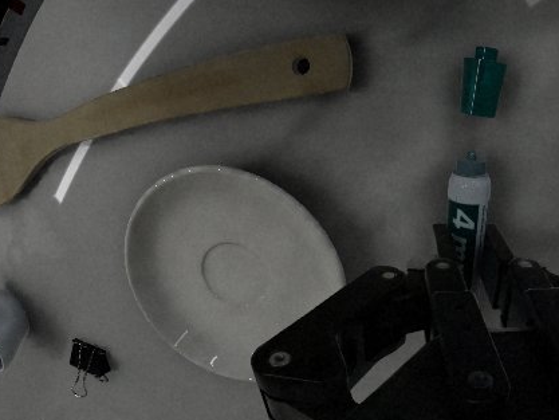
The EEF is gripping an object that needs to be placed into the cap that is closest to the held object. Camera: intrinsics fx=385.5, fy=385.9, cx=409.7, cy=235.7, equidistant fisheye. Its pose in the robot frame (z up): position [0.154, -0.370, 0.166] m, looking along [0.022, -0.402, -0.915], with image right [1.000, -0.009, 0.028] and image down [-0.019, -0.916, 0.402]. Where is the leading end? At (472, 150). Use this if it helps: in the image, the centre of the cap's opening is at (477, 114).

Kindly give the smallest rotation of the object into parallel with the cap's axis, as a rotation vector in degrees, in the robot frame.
[-1, 0, -6]
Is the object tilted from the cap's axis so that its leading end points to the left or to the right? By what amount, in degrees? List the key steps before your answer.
Leading end at (472, 150)
50 mm back along its center line: (463, 261)
If it were straight, that would be at (452, 261)
The difference has a component of 10.7 px to the right
At about 2.25 px/mm, that's 10.7 / 2.25 = 4.8 mm
Its back end leans asin(4.8 / 50) = 6° that way, so its leading end points to the left
Answer: Left, 6°
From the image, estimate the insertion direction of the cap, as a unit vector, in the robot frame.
[0.13, 0.99, 0.00]
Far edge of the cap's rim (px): (477, 113)
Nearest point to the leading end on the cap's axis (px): (472, 147)
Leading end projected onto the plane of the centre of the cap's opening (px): (477, 115)
